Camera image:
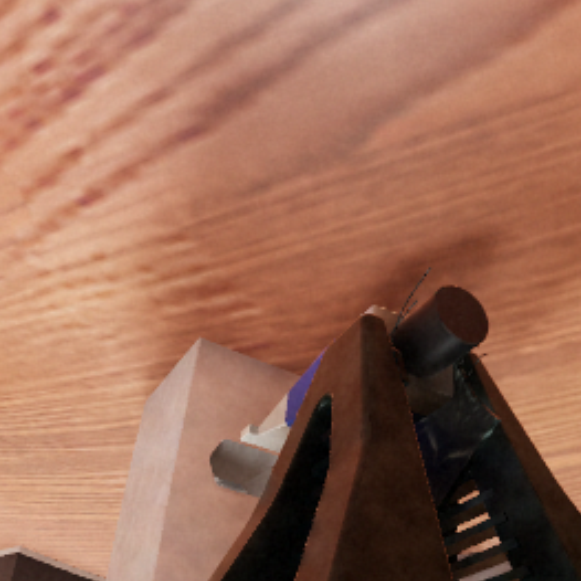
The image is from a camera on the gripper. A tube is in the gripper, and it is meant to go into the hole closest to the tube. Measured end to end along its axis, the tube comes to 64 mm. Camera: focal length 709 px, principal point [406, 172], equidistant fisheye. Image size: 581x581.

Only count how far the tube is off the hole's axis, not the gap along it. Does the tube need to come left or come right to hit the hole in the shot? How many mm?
Right, 1.9 mm
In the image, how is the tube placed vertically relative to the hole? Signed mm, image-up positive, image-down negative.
-2.1 mm
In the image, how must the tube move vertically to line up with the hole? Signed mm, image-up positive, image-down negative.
+2.1 mm
